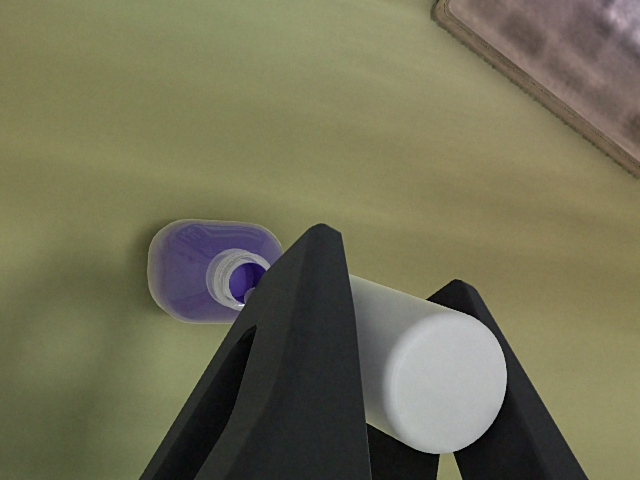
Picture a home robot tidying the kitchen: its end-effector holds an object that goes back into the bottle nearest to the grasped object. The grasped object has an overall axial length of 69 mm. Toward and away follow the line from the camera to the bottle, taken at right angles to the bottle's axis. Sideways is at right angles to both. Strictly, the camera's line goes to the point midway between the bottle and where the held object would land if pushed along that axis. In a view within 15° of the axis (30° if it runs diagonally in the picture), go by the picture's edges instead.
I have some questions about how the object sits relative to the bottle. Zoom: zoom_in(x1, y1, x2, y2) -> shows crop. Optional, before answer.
zoom_in(110, 180, 300, 370)
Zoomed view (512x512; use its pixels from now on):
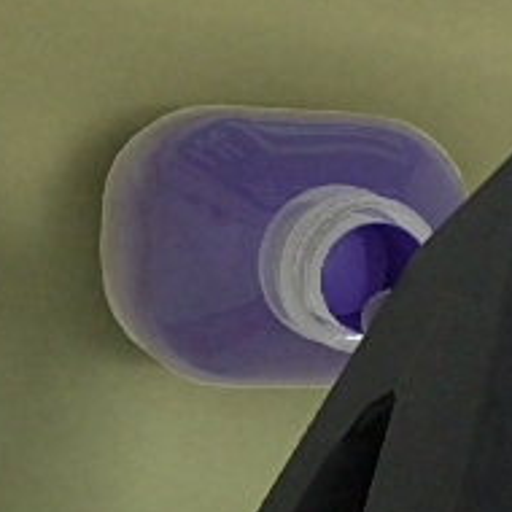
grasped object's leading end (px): (383,316)
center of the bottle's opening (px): (377,279)
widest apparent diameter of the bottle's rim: 113 px
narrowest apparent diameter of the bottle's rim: 107 px
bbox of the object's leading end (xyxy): [355, 287, 411, 345]
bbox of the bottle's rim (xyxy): [322, 223, 430, 335]
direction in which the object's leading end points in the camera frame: [-0.36, -0.05, 0.93]
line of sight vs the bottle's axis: 17 degrees
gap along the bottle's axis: 24 mm
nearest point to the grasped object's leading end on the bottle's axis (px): (473,315)

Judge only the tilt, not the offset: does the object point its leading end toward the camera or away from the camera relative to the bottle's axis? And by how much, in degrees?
Can't tell exactly from this view: probably between 30 degrees toward and 14 degrees away. A closer look or another angle would help.

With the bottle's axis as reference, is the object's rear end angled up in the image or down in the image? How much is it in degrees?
Hard to tell from this view: probably between 6 degrees up and 37 degrees down. A closer look or another angle would help.

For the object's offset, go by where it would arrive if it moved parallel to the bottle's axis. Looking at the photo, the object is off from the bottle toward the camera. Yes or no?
Yes

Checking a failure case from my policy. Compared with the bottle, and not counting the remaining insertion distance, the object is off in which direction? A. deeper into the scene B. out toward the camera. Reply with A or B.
B
